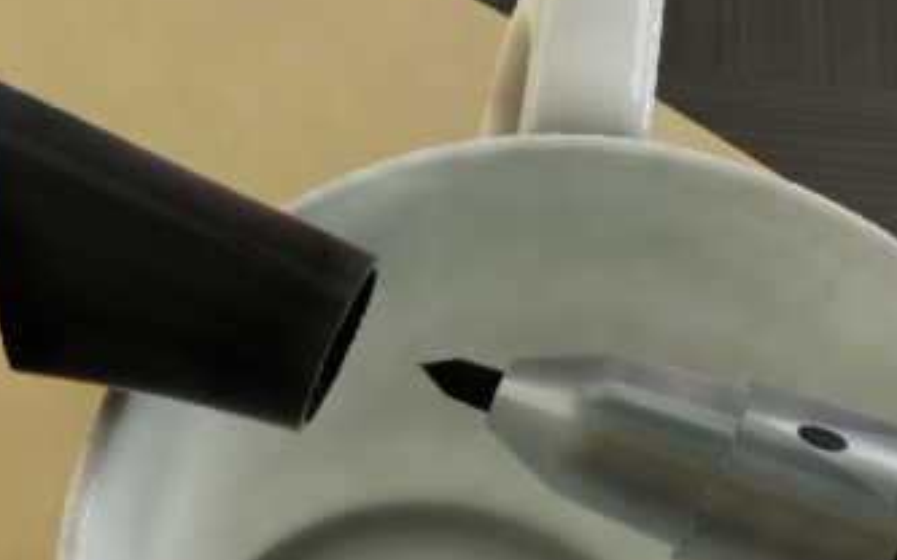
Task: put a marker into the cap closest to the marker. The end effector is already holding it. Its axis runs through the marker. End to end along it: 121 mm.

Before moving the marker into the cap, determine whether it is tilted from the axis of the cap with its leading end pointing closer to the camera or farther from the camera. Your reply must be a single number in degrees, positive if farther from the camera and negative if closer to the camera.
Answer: 6

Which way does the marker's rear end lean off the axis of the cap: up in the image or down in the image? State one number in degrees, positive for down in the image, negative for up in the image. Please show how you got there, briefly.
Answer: Leading end at (418, 364)
30 mm back along its center line: (792, 499)
If it were straight, that would be at (772, 521)
The difference has a component of 27.5 px up in the image
At about 13.48 px/mm, that's 27.5 / 13.48 = 2.0 mm
Its rear end leans asin(2.0 / 30) = 4° that way, so its leading end points down in the image
So: -4

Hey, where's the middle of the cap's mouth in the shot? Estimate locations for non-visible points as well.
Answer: (339, 347)

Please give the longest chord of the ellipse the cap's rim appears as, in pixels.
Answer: 170

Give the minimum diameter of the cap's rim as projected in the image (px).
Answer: 19

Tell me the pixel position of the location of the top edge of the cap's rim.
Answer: (376, 268)

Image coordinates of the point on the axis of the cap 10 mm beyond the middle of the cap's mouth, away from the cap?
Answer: (449, 396)

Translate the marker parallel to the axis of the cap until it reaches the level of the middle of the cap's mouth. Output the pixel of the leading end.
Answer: (345, 331)
